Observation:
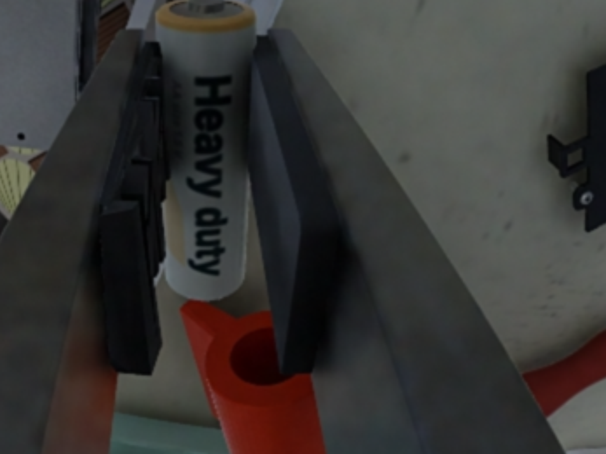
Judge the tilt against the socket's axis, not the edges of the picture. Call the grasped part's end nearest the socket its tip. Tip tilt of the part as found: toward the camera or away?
As found, the tip is tilted 1.9° away from the camera.

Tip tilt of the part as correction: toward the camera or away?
As correction, the tip should be tilted 1.9° toward the camera.

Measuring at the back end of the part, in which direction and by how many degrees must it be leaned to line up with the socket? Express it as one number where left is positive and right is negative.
+10.4°

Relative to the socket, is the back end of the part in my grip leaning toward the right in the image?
Yes

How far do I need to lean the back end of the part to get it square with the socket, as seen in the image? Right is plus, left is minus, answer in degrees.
-10.4°

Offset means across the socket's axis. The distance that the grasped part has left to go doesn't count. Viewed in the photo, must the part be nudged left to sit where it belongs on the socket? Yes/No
No

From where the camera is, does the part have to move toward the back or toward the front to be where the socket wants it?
front

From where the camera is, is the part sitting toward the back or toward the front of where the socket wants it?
back
